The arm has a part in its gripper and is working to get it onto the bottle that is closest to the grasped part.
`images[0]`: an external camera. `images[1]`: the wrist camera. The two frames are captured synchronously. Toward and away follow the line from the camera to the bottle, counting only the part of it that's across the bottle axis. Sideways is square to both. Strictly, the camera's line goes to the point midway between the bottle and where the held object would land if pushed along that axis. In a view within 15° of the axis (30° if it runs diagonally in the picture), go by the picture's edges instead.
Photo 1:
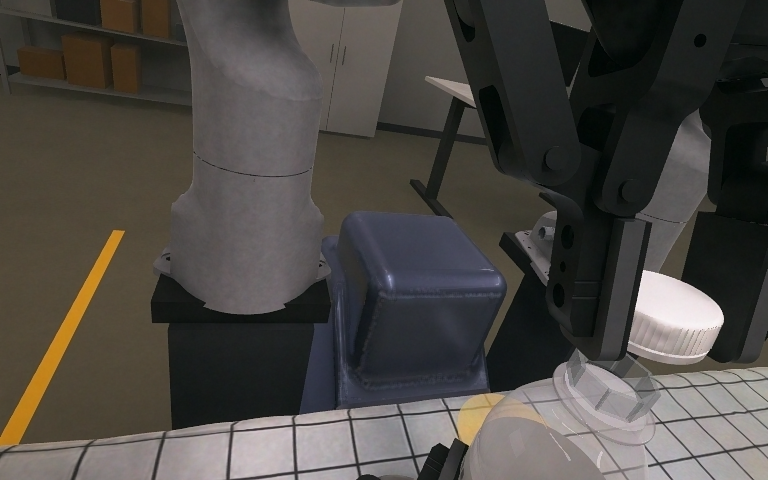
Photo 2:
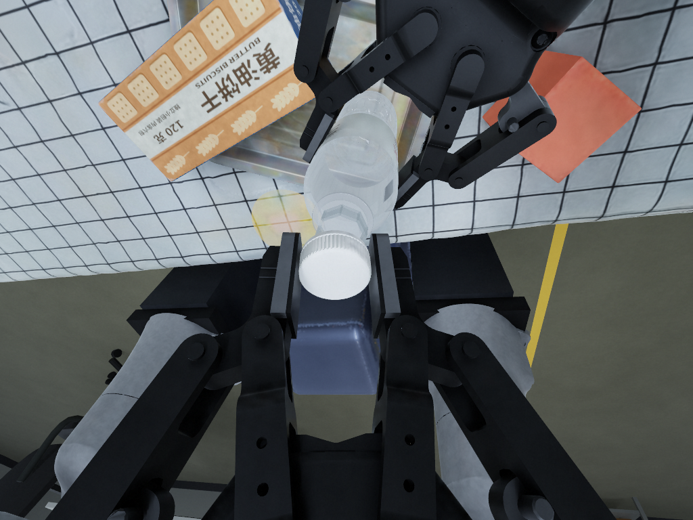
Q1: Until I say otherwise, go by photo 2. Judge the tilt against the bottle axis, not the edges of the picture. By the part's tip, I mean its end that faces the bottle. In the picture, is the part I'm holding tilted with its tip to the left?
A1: Yes

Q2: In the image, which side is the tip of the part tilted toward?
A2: Left

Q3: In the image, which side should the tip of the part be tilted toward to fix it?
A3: Right

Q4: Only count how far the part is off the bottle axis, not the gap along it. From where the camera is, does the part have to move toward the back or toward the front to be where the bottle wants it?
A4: front

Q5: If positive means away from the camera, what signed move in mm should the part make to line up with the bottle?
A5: -0.7 mm

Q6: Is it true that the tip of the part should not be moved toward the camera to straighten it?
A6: Yes

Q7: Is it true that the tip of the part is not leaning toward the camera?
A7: No
